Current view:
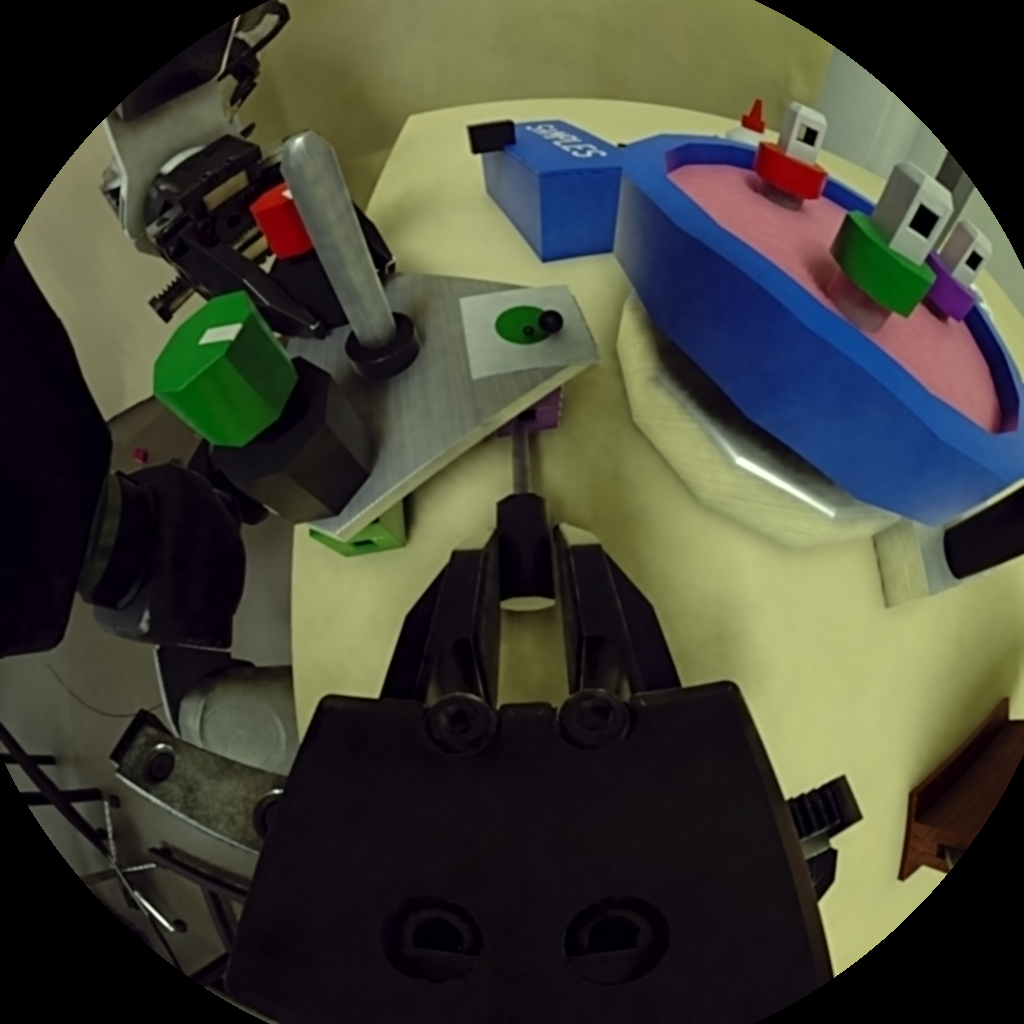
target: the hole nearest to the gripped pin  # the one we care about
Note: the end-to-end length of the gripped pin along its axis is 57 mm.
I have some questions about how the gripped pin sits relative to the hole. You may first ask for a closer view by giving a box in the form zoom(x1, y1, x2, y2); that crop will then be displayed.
zoom(460, 380, 580, 500)
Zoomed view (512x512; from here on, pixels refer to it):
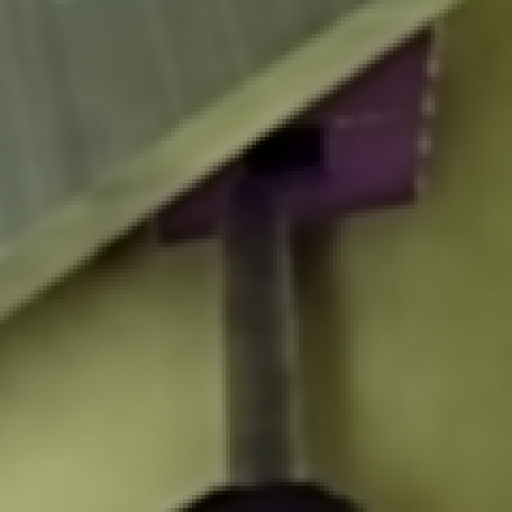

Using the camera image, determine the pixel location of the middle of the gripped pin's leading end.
[249, 181]

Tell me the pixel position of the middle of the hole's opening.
[286, 155]

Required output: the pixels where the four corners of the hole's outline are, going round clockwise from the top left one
[244, 139], [325, 125], [326, 171], [249, 185]

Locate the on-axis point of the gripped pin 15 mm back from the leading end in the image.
[257, 349]

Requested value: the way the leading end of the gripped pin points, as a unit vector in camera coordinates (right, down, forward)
[-0.03, -0.89, 0.45]

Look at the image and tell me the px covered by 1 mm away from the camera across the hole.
7.2

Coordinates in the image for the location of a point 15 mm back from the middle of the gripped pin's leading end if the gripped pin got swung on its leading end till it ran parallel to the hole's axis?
[287, 358]

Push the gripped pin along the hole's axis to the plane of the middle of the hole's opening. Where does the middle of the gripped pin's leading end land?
[240, 139]

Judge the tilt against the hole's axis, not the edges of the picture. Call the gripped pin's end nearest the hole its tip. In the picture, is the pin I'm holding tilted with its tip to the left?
No

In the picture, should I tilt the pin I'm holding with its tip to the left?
Yes

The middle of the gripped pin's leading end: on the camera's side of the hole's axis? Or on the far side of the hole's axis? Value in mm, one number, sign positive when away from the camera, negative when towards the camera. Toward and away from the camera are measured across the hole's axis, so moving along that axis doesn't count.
-3.5

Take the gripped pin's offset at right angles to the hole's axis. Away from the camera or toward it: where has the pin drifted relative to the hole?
Toward it

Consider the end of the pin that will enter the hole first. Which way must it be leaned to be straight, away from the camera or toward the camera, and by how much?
Toward the camera, 7.2°

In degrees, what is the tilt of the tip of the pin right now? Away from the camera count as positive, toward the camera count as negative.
+7.2°
